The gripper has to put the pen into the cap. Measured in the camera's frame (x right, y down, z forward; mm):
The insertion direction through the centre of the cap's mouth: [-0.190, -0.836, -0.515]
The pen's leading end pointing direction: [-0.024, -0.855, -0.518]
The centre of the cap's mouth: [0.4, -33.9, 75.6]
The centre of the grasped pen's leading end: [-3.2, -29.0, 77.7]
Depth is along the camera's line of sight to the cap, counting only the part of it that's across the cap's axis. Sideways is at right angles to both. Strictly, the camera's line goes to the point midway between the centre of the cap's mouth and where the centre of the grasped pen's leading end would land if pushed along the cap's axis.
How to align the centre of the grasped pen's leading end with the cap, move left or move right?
right
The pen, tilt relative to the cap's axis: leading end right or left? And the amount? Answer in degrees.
right, 9.6°
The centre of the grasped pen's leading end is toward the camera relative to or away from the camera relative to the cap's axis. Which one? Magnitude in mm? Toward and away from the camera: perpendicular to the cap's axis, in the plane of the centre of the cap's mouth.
toward, 1 mm
